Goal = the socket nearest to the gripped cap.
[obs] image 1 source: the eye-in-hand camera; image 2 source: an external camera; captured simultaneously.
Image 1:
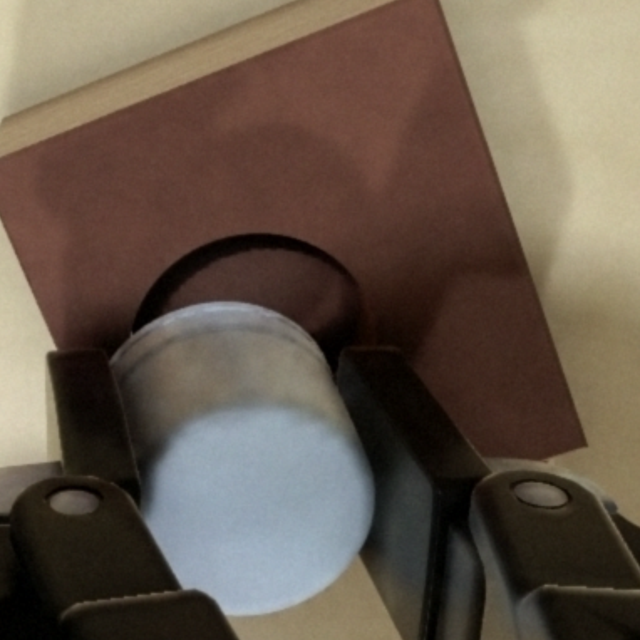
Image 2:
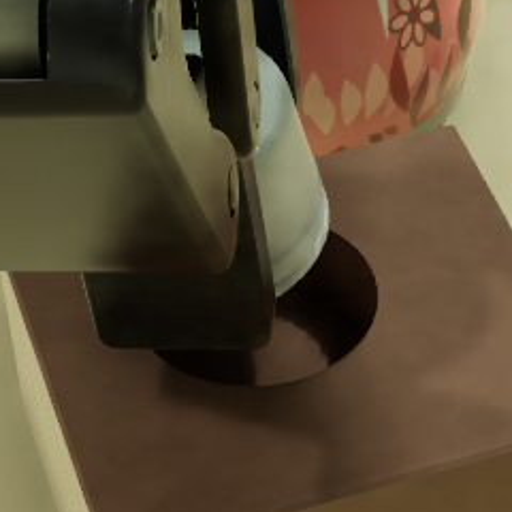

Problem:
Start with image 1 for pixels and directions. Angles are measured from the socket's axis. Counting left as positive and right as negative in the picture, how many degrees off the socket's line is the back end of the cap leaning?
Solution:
-5°
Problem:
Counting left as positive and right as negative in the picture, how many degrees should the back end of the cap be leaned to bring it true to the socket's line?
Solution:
5°
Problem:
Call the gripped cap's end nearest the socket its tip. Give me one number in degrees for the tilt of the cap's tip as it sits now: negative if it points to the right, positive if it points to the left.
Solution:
+5°
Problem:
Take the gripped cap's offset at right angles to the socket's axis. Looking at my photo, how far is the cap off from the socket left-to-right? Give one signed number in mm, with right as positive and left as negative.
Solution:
-6.5 mm
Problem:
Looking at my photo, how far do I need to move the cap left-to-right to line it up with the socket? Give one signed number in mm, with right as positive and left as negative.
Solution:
+6.5 mm
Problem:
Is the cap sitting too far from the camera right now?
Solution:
Yes
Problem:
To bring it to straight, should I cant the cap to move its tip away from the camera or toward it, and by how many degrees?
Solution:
Tip away from the camera, 7°
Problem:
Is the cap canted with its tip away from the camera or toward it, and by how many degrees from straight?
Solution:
Tip toward the camera, 7°
